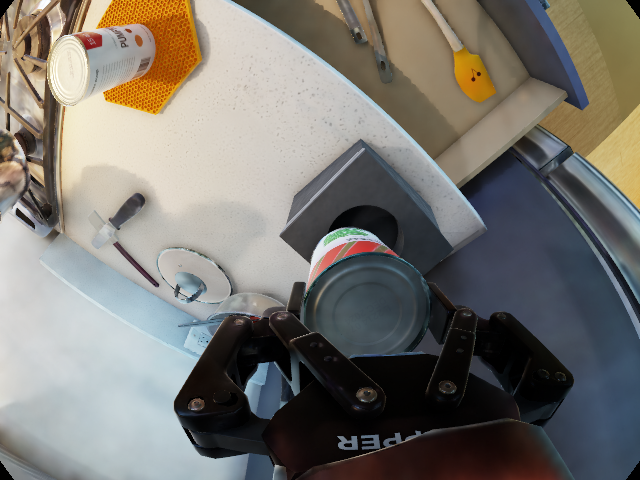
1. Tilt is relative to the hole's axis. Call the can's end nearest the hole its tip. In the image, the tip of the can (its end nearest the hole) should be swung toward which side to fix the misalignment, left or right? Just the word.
right
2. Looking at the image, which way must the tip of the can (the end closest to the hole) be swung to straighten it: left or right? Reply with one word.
right
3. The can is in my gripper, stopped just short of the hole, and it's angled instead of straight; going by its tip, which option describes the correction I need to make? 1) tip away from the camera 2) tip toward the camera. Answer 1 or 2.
2
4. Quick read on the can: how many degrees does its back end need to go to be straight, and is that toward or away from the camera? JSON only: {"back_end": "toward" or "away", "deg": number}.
{"back_end": "away", "deg": 10}
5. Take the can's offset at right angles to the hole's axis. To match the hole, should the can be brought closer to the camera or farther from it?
Closer
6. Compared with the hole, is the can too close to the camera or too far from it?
Too far
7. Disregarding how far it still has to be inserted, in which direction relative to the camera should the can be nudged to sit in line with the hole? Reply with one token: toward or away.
toward
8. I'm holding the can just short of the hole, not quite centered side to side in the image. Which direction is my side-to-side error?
Leftward.
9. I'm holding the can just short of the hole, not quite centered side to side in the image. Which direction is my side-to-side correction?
Rightward.
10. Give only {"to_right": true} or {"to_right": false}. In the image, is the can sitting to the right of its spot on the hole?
{"to_right": false}
